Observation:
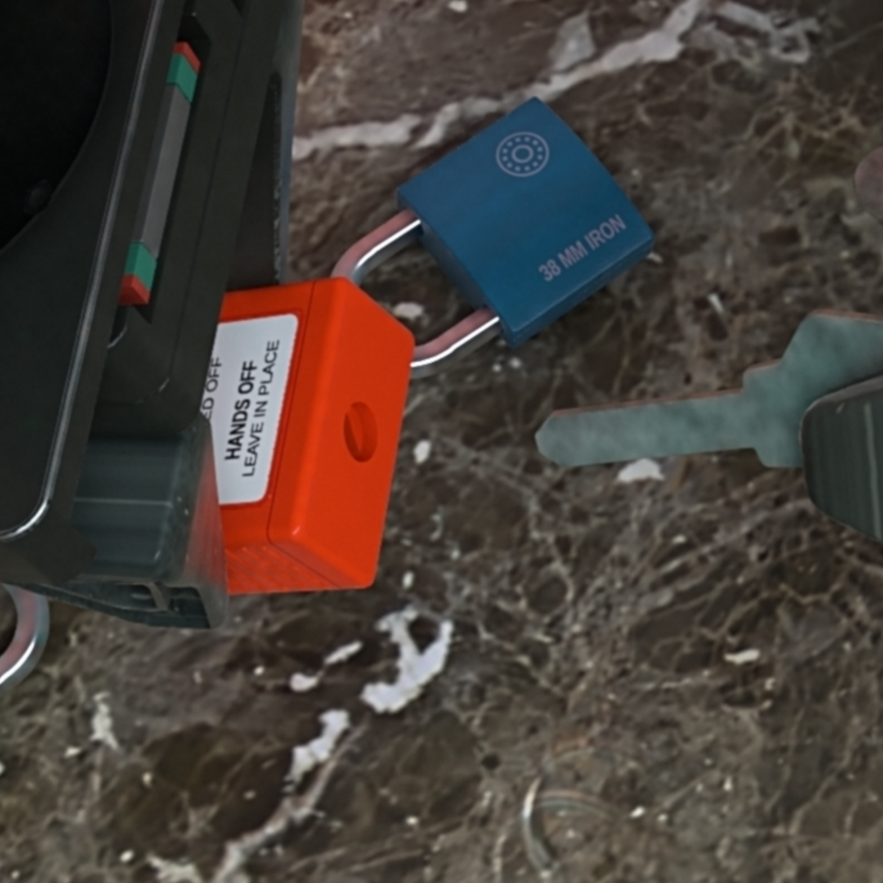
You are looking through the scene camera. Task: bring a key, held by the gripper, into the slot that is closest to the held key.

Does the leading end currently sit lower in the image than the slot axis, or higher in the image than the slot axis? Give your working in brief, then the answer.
Leading end at [539, 441], slot at [360, 432]
Gap along the axis ≈ 28.6 mm
Pushed straight in, it lands at [356, 457]
Its miss has a component of 25.3 px down in the image
Scale that way ≈ 7.34 px/mm
Offset = 25.3 / 7.34 = 3.4 mm
Answer: Lower

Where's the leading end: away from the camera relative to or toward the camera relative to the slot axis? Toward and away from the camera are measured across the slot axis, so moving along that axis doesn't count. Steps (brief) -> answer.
Leading end at [539, 441], slot at [360, 432]
Gap along the axis ≈ 28.6 mm
Pushed straight in, it lands at [356, 457]
Its miss has a component of 6.8 px toward the camera
Scale that way ≈ 4.04 px/mm
Offset = 6.8 / 4.04 = 1.7 mm
Answer: Toward

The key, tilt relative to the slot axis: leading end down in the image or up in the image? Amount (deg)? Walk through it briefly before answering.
Leading end at [539, 441]
30 mm back along its center line: [759, 415]
If it were straight, that would be at [754, 421]
The difference has a component of 5.7 px up in the image
At about 8.21 px/mm, that's 5.7 / 8.21 = 0.7 mm
Its back end leans asin(0.7 / 30) = 1° that way, so its leading end points down in the image
Answer: Down, 1 degree

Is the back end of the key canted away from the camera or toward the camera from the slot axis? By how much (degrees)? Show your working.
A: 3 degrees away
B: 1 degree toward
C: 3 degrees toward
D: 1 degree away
Leading end at [539, 441]
30 mm back along its center line: [759, 415]
If it were straight, that would be at [754, 421]
The difference has a component of 5.4 px away from the camera
At about 3.31 px/mm, that's 5.4 / 3.31 = 1.6 mm
Its back end leans asin(1.6 / 30) = 3° that way, so its leading end points toward the camera
Answer: A
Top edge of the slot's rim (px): [357, 401]
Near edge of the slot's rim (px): [343, 433]
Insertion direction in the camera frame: [-0.83, 0.03, 0.56]
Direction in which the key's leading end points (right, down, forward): [-0.86, 0.06, 0.51]
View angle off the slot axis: 57 degrees
